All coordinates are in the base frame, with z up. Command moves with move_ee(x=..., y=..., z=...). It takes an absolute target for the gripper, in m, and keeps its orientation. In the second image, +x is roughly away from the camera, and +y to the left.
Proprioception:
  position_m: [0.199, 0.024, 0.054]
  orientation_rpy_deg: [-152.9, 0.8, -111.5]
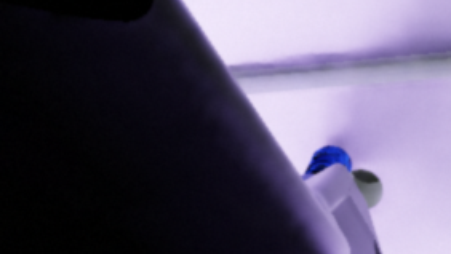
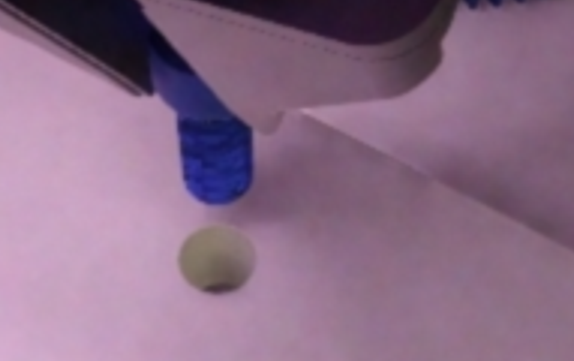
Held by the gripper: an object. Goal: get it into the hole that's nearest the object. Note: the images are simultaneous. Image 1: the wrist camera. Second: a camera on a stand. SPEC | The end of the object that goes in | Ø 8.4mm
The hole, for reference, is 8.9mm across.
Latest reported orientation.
[-152.9, 0.8, -111.5]

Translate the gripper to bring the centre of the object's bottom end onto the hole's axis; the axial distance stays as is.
move_ee(x=0.190, y=0.024, z=0.054)

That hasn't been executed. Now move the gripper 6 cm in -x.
move_ee(x=0.139, y=0.024, z=0.054)
